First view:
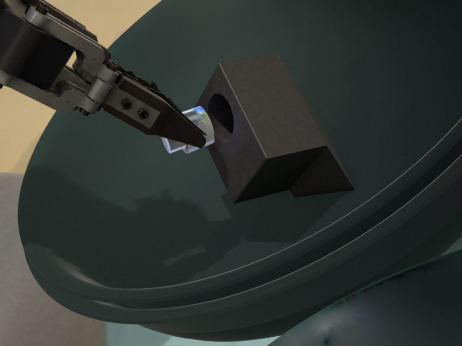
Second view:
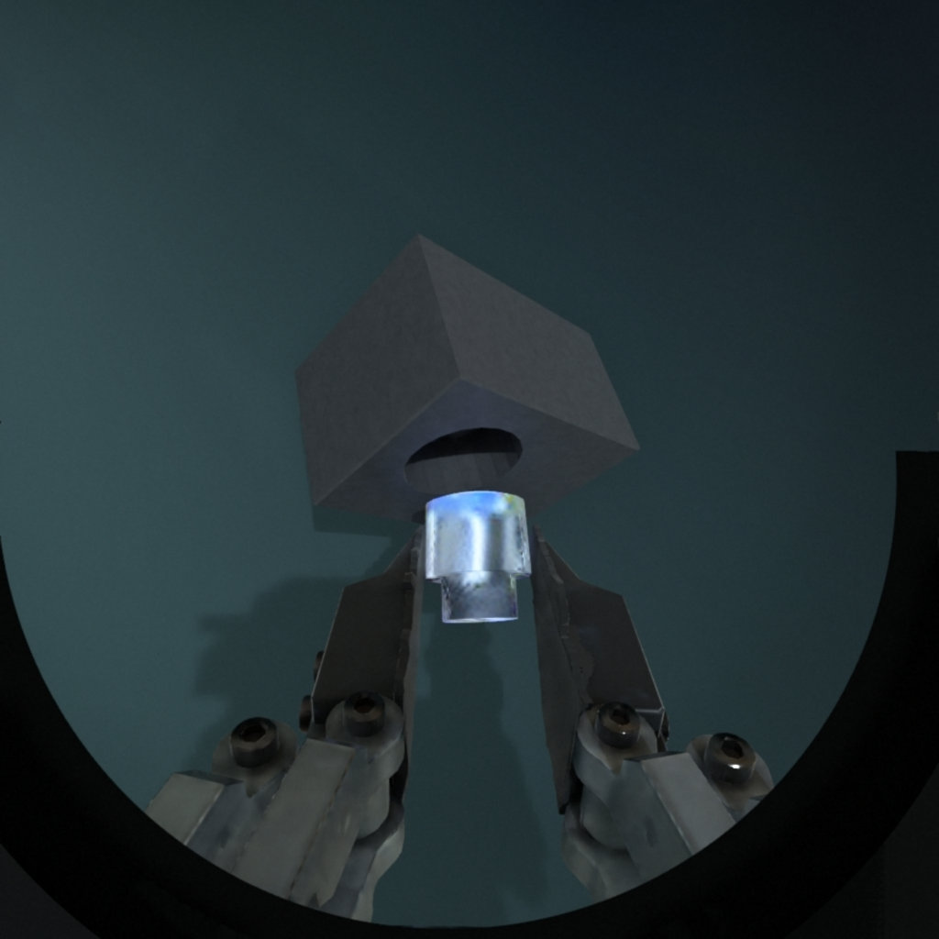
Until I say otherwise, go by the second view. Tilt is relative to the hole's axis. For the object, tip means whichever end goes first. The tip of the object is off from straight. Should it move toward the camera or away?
away
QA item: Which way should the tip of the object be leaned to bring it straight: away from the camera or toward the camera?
The tip should be leaned 11.8° away from the camera.
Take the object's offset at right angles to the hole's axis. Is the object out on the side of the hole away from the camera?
Yes
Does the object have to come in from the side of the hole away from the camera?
Yes
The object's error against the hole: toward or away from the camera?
Away
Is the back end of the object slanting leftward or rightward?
It slants leftward.
